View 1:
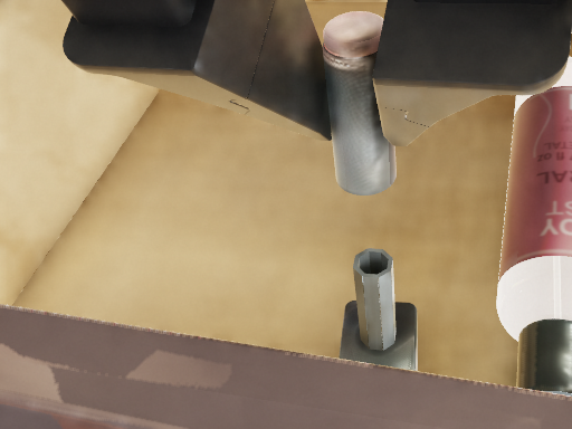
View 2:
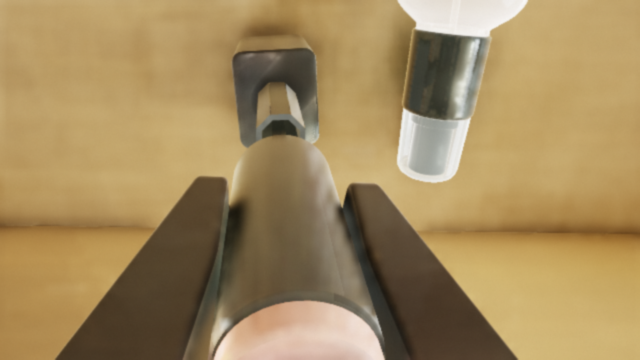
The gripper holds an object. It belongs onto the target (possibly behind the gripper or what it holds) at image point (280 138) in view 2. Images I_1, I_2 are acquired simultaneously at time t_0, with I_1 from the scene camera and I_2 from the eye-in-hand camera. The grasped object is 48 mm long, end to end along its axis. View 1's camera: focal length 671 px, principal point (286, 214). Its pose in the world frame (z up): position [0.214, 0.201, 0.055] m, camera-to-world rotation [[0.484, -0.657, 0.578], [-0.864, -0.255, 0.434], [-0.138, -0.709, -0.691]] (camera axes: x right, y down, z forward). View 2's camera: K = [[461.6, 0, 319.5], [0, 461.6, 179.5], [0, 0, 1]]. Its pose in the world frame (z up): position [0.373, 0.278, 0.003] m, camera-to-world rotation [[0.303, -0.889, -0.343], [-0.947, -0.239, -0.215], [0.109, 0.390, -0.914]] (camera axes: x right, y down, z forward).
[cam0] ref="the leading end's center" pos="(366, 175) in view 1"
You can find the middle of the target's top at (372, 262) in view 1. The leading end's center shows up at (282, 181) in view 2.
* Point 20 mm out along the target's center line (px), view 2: (283, 168)
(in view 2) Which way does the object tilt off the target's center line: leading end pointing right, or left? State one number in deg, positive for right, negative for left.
0
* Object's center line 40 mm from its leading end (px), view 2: (296, 344)
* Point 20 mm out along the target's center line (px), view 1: (369, 218)
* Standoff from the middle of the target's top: 34.2 mm
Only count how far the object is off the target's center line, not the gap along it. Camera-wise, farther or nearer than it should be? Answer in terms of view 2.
Nearer
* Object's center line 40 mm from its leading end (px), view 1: (356, 52)
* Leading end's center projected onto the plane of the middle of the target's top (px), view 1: (371, 255)
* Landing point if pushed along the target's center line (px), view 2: (277, 126)
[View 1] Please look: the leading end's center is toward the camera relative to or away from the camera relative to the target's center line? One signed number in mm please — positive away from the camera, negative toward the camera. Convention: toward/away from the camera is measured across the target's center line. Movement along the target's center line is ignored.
+3.2
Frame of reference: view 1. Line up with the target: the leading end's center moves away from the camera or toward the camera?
Toward
